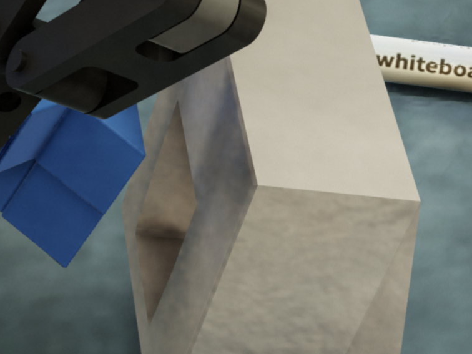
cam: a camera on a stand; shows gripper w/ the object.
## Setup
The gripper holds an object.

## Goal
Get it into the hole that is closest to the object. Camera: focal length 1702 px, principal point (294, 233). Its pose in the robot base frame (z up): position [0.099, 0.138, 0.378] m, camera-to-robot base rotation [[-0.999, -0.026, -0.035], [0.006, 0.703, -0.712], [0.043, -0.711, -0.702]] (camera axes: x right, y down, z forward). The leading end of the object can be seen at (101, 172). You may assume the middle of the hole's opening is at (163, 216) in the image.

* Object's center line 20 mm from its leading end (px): (35, 151)
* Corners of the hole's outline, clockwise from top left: (177, 98), (197, 204), (149, 333), (134, 227)
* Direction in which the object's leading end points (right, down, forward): [0.82, 0.26, 0.50]
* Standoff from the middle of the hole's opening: 1.75 cm
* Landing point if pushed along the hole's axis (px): (163, 178)

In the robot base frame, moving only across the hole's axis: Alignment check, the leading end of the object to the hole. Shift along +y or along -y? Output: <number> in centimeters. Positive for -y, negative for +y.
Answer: -1.00

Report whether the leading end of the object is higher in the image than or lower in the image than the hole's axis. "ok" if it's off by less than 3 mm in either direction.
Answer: Higher

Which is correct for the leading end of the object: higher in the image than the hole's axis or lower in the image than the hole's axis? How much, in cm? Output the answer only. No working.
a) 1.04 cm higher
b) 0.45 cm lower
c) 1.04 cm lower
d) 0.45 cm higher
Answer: a

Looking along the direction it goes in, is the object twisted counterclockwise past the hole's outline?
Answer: Yes.

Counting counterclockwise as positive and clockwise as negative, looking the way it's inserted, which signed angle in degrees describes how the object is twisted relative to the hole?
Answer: 2°

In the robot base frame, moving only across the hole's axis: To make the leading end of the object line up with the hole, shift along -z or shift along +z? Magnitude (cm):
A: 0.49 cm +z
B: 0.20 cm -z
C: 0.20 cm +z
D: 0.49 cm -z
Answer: D

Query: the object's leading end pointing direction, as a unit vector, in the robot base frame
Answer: [-0.85, -0.17, -0.50]

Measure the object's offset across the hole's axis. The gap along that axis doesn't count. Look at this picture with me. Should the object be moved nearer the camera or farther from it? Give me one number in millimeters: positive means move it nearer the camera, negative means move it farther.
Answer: +4.0 mm

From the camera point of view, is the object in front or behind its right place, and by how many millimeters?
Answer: Behind, 4.0 mm

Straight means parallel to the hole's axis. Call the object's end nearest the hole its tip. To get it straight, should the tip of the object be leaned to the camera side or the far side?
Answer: Lean it 12° to the camera side.

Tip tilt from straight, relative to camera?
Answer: 12° away from the camera.
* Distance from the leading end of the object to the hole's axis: 1.12 cm
